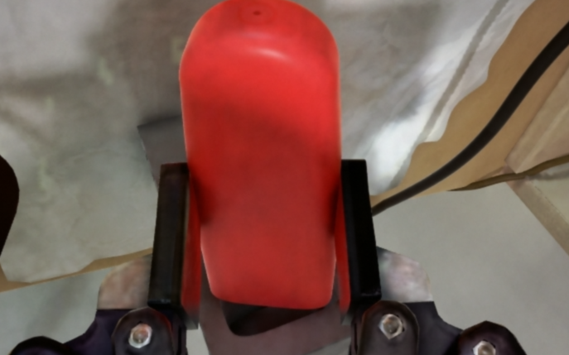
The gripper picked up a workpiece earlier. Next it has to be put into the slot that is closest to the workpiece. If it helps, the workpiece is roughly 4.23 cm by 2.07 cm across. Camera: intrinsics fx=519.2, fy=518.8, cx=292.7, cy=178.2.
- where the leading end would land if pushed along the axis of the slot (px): (272, 287)
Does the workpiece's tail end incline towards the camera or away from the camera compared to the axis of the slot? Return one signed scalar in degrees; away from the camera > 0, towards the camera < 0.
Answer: 1
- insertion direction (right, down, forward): [-0.02, 0.63, 0.78]
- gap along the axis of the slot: 6.2 mm
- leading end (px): (272, 279)
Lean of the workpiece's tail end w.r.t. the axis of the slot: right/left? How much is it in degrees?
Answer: left, 1 degree
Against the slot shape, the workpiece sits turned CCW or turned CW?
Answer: CW
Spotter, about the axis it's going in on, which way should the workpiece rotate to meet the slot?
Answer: Counterclockwise
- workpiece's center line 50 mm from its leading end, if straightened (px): (269, 192)
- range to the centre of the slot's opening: 18.9 cm
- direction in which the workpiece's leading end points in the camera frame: [0.00, 0.64, 0.77]
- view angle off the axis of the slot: 26 degrees
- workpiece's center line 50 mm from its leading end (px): (266, 190)
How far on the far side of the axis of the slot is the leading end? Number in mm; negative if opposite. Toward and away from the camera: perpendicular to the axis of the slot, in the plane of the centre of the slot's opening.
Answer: 2.7
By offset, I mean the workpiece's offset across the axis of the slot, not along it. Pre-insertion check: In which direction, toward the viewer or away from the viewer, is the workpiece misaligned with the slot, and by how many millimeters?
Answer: Away from the viewer, 2.7 mm
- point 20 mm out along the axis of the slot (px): (282, 266)
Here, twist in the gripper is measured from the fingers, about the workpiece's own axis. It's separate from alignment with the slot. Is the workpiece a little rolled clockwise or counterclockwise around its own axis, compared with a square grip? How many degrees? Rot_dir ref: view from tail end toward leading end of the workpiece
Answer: clockwise, 8 degrees
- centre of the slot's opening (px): (282, 294)
